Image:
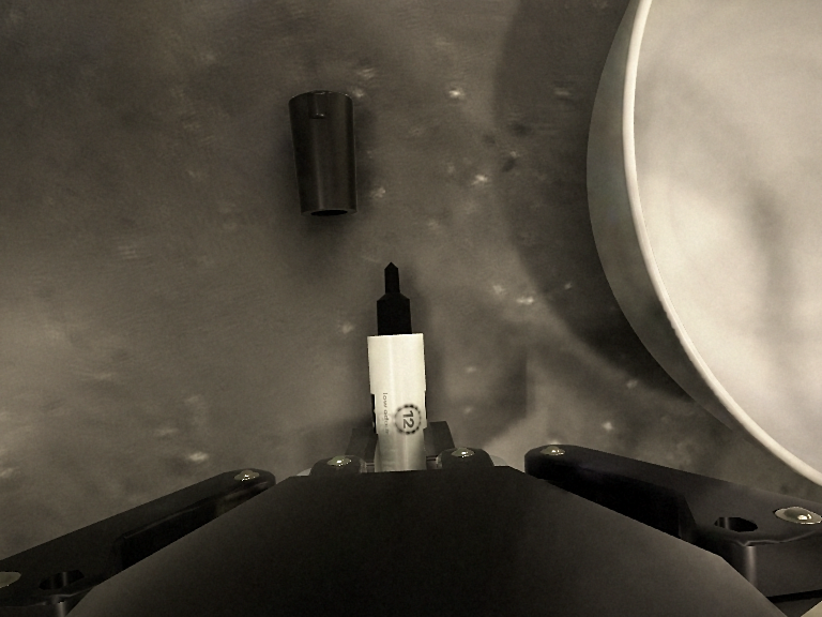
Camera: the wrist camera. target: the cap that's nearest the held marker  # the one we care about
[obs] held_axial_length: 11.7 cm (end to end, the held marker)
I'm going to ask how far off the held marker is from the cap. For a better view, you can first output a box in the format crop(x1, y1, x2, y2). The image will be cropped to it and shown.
crop(290, 190, 520, 420)
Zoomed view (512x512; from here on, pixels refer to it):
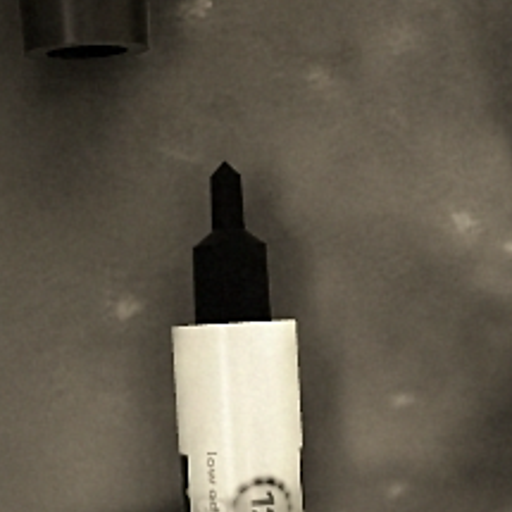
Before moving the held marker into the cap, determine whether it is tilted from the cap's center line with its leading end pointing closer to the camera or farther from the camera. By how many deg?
3° farther
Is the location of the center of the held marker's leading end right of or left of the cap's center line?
right
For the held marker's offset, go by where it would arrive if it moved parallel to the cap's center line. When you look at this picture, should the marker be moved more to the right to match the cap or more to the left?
left
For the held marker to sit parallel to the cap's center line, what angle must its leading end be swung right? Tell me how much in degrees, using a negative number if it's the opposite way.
-1
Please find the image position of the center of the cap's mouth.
(87, 52)
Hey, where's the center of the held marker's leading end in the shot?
(224, 160)
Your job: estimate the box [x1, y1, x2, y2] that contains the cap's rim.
[45, 45, 127, 58]
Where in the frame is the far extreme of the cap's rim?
(89, 58)
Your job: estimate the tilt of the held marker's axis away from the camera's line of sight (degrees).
83
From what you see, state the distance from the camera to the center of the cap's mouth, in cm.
17.8 cm
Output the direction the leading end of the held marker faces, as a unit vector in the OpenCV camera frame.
[-0.06, -1.00, 0.05]
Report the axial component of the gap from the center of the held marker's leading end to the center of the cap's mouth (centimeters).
1.51
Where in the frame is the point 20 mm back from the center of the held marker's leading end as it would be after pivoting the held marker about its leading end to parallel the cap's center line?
(236, 315)
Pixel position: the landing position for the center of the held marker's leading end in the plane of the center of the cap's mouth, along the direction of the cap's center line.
(215, 42)
